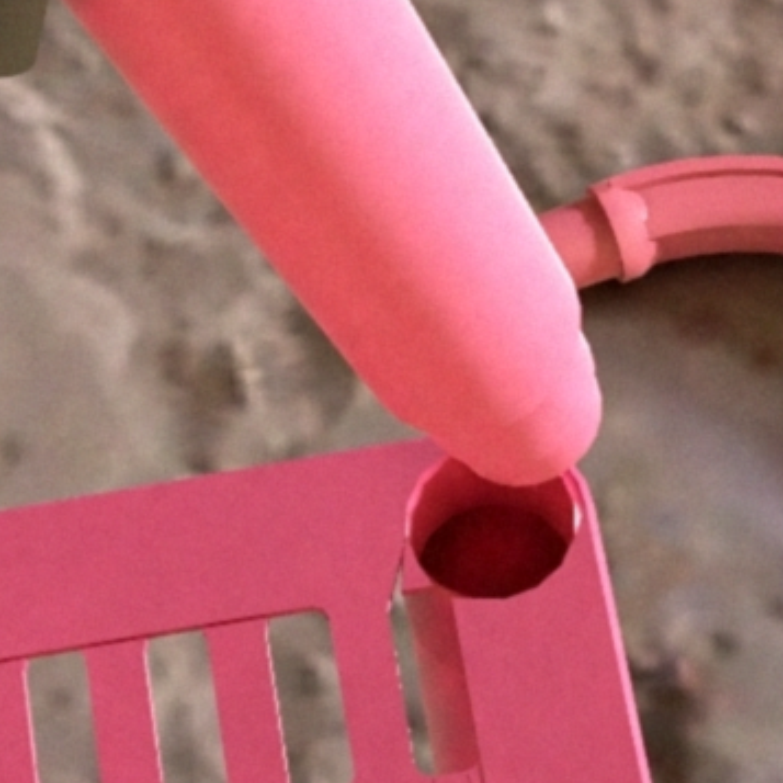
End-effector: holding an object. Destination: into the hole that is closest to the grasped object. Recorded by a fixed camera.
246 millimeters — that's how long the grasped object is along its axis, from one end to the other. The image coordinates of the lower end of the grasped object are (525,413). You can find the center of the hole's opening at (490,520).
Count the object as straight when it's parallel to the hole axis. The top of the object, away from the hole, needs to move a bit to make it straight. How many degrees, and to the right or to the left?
13° to the right
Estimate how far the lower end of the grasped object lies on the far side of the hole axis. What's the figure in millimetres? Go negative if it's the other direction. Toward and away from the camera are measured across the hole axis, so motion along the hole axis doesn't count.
-0.2
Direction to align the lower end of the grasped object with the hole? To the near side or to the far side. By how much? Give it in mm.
0.2 mm to the far side
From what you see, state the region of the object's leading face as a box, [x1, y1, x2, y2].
[450, 342, 601, 486]
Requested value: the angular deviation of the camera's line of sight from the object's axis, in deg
26
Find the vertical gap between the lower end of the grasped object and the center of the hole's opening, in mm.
34.1
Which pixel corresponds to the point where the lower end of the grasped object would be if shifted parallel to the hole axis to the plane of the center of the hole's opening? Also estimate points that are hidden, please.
(531,519)
